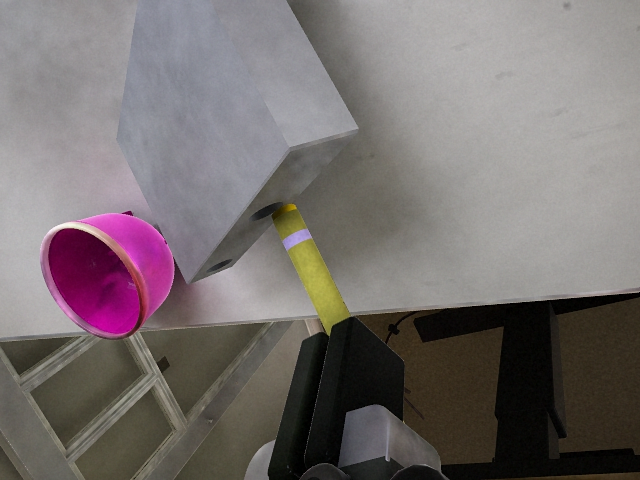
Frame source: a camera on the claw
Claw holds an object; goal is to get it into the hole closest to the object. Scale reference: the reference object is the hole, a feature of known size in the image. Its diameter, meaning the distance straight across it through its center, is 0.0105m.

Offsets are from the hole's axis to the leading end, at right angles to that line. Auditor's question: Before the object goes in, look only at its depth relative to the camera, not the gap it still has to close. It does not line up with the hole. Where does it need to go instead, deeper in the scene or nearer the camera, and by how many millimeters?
Nearer the camera, 5 mm
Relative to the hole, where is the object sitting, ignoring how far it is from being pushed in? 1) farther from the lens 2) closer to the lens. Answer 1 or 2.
1
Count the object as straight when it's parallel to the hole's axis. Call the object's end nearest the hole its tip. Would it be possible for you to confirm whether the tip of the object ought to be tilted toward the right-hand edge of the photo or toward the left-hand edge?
It ought to be tilted toward the left-hand edge.
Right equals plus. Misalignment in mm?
4 mm
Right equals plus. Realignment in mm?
-4 mm
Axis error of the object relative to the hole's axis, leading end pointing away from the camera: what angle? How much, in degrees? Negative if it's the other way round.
2
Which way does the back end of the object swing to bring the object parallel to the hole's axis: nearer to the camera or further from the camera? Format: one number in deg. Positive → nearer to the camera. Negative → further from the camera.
-2
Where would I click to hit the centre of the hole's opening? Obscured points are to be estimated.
(265, 211)
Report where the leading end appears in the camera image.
(282, 209)
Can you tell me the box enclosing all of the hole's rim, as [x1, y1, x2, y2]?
[248, 202, 282, 221]
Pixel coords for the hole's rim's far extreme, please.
(268, 215)
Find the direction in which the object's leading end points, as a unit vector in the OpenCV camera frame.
[-0.44, -0.88, 0.15]
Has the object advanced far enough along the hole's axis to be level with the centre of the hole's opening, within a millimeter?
Yes
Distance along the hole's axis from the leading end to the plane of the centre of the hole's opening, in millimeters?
1 mm
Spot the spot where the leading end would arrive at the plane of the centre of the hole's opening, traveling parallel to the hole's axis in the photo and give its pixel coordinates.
(281, 208)
